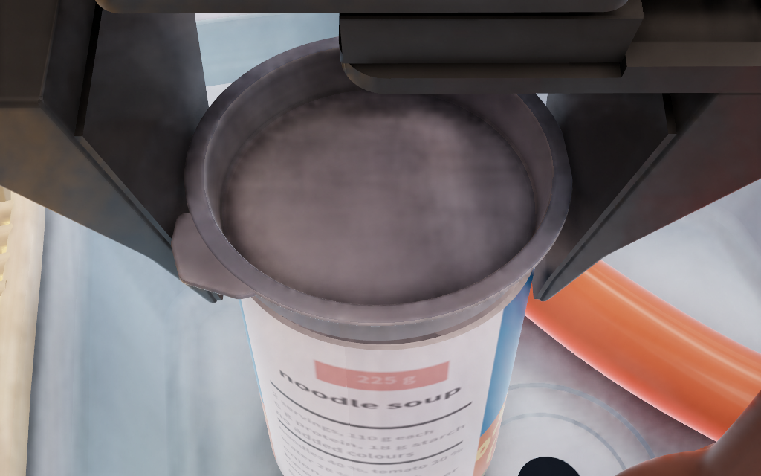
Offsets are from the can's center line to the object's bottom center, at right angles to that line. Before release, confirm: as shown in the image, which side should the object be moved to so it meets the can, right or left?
Right

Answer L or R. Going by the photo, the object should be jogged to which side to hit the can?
R

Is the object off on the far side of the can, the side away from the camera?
No

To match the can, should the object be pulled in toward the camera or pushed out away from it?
Pushed out

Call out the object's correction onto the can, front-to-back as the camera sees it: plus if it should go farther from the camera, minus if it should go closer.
+5.1 mm

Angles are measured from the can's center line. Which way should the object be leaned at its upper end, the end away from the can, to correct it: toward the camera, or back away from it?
Back away from it

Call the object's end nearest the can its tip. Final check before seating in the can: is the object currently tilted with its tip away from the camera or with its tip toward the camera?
It is tilted with its tip 5.1° away from the camera.
